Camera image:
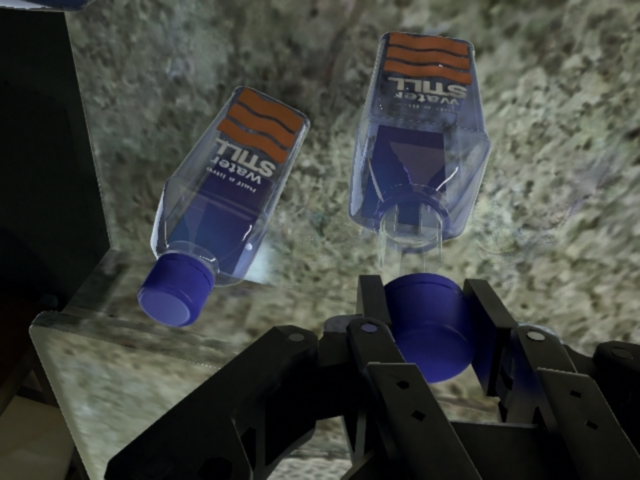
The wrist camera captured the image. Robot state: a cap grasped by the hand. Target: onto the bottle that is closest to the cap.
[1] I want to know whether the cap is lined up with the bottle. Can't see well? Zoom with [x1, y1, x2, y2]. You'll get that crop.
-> [330, 160, 510, 340]
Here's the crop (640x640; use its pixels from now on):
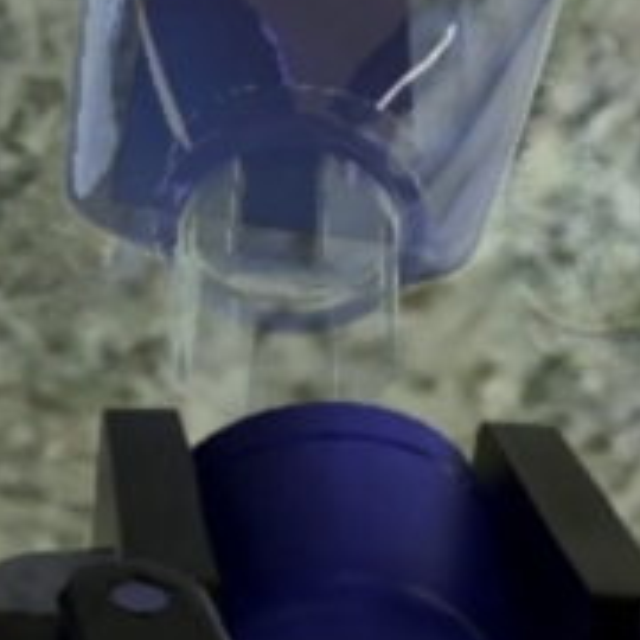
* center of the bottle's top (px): (282, 349)
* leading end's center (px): (315, 519)
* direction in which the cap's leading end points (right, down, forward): [0.05, -0.63, 0.77]
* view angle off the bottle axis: 42°
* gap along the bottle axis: 25 mm
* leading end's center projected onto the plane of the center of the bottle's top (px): (321, 348)
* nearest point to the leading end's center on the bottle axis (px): (273, 519)
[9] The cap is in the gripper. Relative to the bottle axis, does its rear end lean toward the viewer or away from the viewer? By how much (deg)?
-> 0°
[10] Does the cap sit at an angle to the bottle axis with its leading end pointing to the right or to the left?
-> left
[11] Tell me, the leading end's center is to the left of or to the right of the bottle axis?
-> right
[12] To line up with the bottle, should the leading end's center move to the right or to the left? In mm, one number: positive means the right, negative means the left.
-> -4
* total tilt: 8°
